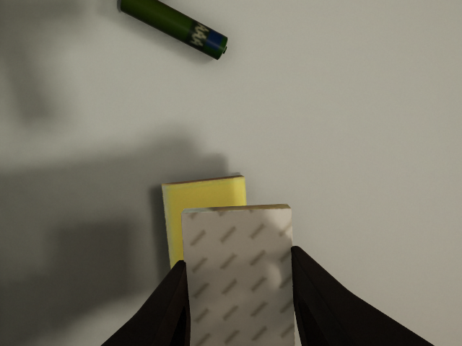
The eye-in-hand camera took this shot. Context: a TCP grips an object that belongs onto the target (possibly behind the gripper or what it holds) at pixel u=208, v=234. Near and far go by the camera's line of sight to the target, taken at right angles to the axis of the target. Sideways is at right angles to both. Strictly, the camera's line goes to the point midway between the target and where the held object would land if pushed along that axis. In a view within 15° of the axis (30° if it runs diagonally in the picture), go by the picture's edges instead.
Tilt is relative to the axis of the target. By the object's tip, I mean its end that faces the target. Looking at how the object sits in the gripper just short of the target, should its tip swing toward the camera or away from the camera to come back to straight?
Its tip should swing 9° toward the camera.
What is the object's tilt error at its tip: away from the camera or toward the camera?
The tip is off by 9° away from the camera.
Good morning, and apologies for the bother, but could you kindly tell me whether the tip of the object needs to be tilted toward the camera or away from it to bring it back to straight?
Toward
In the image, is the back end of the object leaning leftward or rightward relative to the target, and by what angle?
Leftward, 11°
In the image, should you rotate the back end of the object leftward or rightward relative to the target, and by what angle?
Rightward, 11°
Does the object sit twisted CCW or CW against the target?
It sits twisted 2° CW.
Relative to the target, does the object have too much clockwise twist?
Yes.
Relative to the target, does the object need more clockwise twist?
No.
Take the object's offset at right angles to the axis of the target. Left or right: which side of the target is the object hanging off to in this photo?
right
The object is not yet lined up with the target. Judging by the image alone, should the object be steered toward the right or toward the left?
Toward the left
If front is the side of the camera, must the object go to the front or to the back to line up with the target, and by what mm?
To the front, 4.0 mm.
